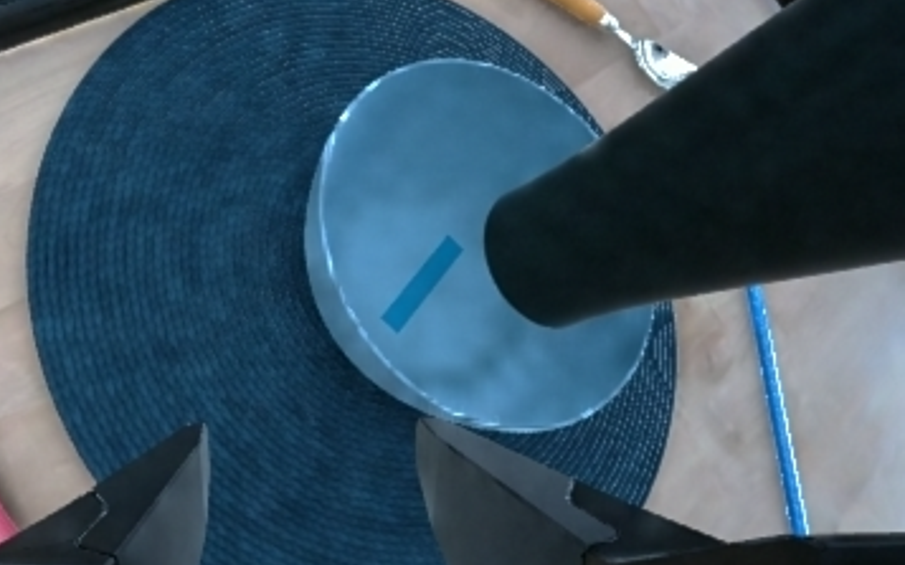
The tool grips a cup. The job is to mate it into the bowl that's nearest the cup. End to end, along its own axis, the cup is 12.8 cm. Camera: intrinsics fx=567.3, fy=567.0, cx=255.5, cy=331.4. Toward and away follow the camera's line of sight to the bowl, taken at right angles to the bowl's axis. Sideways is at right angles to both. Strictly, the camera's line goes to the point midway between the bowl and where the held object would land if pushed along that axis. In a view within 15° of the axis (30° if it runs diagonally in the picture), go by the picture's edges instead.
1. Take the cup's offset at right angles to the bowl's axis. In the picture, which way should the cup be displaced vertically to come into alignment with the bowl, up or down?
Up
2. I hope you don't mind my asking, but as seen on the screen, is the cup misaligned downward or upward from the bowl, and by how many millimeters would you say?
Downward, 16.9 mm
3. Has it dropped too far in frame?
Yes
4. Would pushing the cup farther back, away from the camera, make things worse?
Yes
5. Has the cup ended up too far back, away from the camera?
Yes
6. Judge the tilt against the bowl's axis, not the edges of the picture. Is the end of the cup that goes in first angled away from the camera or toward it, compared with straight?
toward
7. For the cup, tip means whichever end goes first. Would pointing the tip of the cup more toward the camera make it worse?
Yes
